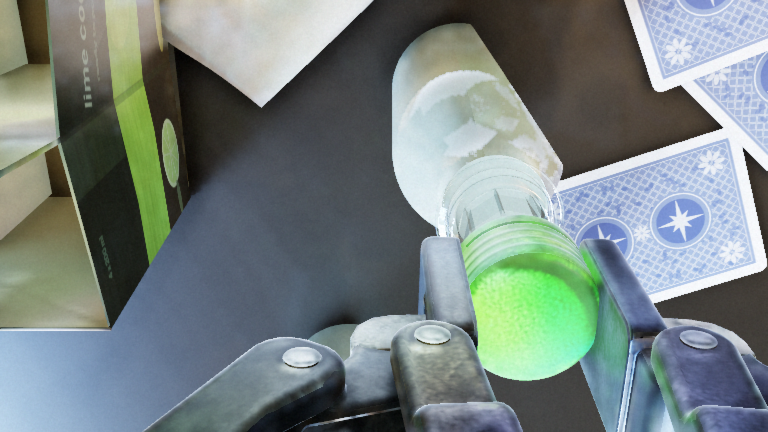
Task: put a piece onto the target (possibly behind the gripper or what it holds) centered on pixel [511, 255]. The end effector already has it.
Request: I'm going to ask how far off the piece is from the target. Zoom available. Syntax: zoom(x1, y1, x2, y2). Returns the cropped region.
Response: zoom(420, 130, 630, 340)
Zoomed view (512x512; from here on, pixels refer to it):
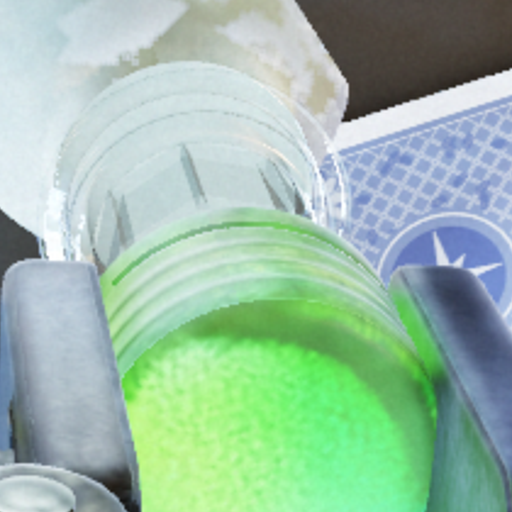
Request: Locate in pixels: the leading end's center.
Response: (233, 358)
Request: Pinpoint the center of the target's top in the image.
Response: (221, 306)
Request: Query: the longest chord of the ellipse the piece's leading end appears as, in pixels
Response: 332
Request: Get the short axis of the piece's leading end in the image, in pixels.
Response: 294
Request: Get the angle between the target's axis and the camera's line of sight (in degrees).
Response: 24
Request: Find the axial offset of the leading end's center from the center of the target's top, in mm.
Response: 14.5
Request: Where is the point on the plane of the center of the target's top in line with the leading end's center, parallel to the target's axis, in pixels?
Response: (211, 287)
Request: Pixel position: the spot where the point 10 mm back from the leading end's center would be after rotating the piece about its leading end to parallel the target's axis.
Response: (251, 414)
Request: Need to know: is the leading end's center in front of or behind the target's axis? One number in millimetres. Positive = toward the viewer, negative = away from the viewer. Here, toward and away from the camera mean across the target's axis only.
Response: +2.0
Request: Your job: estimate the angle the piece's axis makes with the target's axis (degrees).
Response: 1
